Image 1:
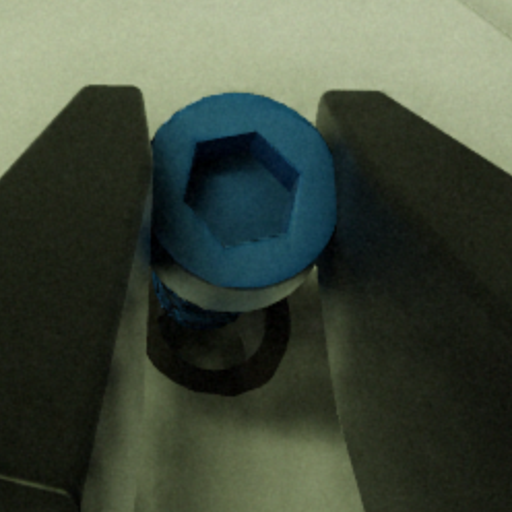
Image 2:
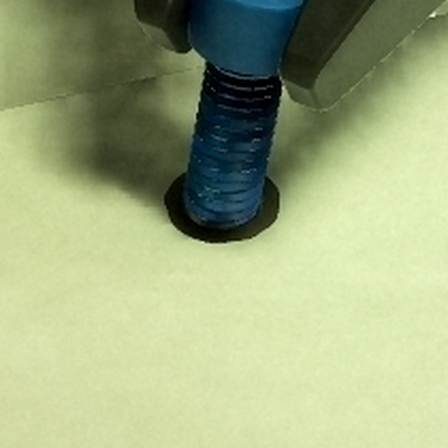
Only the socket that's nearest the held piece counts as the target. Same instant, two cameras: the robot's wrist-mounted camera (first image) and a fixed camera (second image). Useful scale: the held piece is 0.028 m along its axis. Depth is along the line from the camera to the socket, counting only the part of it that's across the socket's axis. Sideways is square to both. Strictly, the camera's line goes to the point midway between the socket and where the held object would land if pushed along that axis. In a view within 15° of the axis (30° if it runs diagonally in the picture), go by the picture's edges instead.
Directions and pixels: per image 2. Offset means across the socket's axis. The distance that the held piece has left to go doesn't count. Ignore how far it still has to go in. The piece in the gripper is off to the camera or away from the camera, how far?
To the camera, 3 mm.

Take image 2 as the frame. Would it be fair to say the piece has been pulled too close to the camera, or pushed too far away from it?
pulled

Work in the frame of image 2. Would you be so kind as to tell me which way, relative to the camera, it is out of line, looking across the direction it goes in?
Toward the camera

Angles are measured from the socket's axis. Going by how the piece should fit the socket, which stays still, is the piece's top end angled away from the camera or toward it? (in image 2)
The top end is angled 7 degrees away from the camera.

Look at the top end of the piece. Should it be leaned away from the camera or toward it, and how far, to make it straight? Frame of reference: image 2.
Toward the camera, 7 degrees

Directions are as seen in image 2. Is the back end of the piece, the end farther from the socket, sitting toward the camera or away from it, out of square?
Away from it

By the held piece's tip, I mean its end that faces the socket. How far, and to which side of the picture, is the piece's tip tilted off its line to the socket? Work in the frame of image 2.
8° to the left

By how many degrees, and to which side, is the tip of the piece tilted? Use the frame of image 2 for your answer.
8° to the left
